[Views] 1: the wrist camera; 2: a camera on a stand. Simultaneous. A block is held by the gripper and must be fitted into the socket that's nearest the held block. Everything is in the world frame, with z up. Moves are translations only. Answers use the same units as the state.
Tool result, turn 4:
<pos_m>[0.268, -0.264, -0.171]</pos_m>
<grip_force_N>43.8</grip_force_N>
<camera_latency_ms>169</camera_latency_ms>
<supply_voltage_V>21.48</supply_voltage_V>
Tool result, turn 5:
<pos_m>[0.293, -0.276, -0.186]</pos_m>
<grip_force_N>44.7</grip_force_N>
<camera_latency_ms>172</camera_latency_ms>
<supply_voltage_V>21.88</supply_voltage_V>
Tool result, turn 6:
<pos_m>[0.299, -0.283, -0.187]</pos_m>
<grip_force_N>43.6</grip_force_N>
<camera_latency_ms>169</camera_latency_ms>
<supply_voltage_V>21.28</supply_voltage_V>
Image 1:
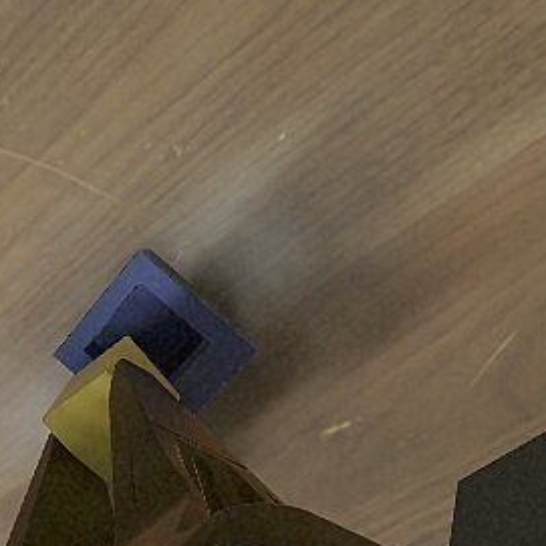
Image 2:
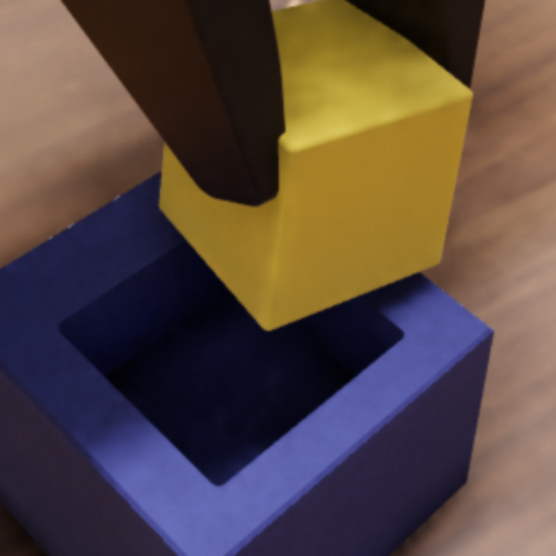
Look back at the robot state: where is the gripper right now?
[0.299, -0.283, -0.187]

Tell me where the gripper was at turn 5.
[0.293, -0.276, -0.186]

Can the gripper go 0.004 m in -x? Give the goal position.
[0.295, -0.283, -0.187]
